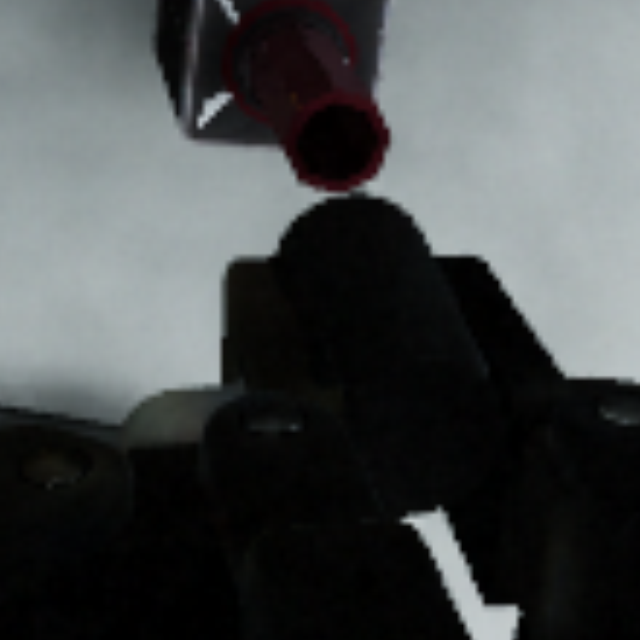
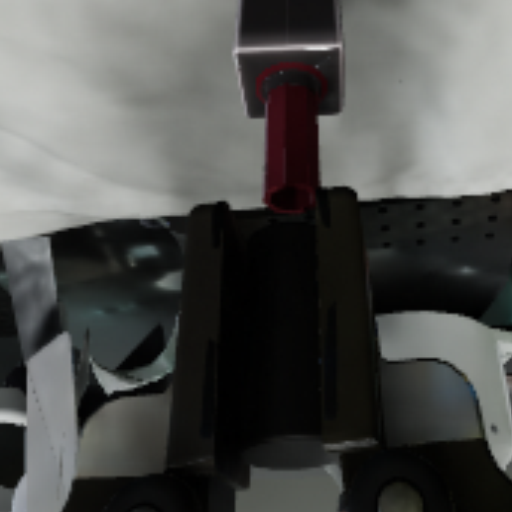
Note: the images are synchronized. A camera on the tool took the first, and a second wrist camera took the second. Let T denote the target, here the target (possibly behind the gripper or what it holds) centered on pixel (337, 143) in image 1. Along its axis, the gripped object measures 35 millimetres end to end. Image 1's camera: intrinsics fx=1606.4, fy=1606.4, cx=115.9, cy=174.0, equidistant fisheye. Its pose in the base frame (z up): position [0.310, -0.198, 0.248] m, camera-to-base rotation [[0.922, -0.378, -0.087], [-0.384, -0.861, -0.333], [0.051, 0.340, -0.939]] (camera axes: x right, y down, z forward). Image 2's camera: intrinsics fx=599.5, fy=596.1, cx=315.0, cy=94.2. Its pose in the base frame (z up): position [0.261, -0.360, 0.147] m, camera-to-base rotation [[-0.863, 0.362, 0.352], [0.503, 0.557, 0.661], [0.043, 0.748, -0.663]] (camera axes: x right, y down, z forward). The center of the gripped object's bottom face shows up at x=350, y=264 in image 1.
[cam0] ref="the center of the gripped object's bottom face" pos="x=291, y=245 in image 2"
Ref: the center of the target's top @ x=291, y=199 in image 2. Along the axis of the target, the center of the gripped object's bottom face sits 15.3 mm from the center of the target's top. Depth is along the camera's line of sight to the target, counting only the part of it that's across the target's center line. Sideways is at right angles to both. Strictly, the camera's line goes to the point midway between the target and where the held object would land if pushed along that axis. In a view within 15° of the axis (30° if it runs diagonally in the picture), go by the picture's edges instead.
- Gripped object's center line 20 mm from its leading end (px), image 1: x=385, y=358
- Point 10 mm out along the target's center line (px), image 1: x=354, y=173
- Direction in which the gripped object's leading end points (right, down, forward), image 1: [-0.04, -0.40, 0.92]
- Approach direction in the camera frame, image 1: [-0.05, -0.34, 0.94]
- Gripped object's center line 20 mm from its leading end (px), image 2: x=292, y=353
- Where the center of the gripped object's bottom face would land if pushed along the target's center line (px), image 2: x=289, y=177
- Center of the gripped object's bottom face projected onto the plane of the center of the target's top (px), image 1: x=325, y=212

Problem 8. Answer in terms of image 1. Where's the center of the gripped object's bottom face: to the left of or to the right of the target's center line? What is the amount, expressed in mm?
5 mm left

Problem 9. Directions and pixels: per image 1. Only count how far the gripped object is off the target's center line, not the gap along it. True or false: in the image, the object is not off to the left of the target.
False

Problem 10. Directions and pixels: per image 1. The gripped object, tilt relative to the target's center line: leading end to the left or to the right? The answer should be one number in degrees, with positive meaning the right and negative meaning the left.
2

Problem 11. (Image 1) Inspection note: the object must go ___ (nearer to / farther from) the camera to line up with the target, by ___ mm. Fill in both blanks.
Nearer to, 7 mm

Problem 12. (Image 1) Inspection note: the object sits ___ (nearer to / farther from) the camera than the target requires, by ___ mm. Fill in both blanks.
Farther from, 7 mm

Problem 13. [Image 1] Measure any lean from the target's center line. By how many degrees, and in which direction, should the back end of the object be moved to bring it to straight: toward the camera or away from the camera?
3°, toward the camera
